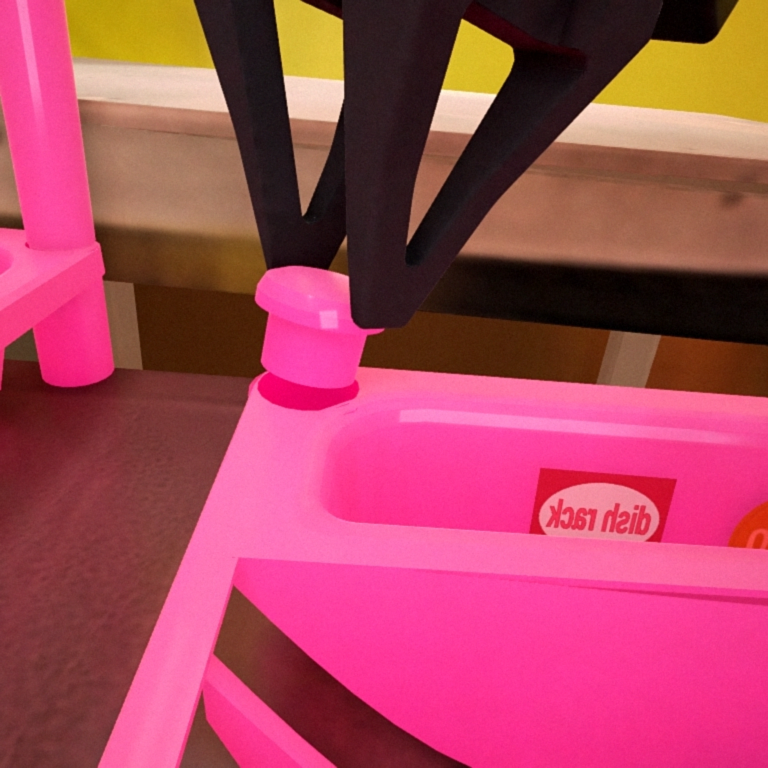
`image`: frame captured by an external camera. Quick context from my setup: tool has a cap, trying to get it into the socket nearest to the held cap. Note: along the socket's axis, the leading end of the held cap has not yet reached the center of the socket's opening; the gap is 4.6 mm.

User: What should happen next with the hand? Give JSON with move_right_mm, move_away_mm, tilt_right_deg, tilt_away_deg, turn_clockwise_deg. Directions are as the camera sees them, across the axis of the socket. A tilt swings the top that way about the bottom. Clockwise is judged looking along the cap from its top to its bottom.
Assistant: {"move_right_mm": 0.2, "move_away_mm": 0.0, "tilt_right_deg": -10, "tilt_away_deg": -7, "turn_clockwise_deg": 0}
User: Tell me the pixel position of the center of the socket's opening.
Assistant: (308, 386)
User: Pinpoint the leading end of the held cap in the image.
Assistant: (308, 369)
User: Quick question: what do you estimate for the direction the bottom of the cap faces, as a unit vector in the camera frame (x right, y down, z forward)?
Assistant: [-0.24, 0.91, 0.33]
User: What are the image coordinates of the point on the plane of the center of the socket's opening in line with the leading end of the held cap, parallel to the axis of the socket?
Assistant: (308, 386)
